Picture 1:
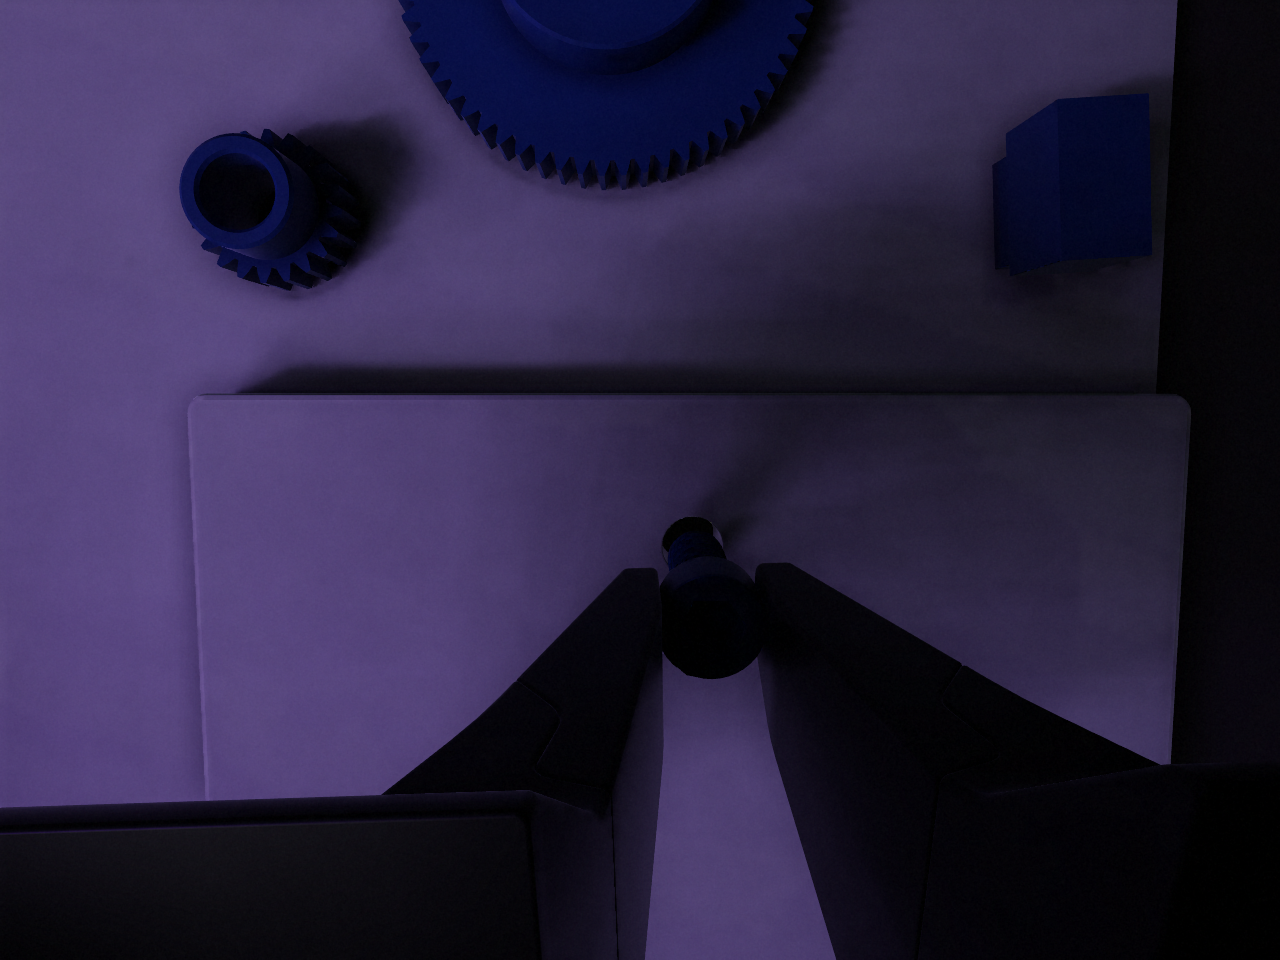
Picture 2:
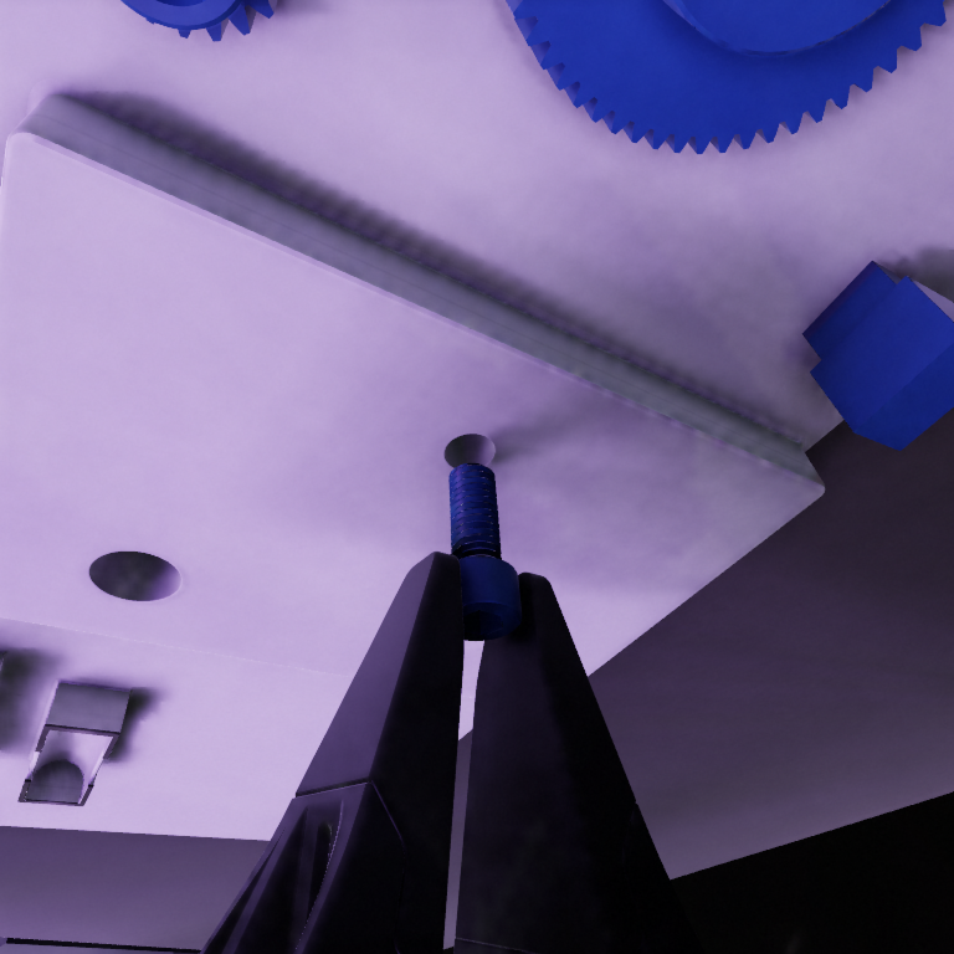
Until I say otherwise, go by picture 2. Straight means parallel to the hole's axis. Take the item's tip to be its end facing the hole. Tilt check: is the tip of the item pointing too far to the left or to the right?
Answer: right
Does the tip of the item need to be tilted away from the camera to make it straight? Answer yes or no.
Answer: yes
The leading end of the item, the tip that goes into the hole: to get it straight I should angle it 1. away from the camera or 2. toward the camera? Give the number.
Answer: 1
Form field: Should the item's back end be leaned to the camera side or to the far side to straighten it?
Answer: The back end should be leaned 4° to the camera side.
